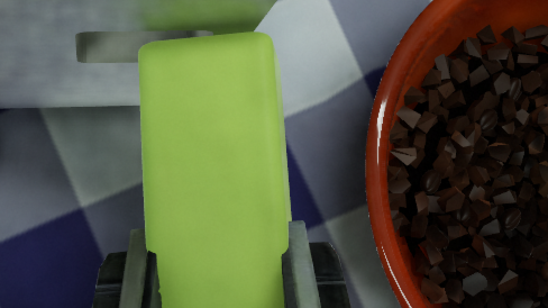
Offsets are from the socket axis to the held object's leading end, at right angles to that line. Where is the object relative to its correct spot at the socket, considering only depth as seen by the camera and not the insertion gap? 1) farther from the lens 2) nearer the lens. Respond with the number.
2

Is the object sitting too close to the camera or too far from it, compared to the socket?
Too close

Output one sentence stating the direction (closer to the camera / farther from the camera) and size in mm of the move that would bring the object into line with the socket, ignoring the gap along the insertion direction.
Move it 3 mm farther from the camera.

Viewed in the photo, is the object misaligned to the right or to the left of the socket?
Right
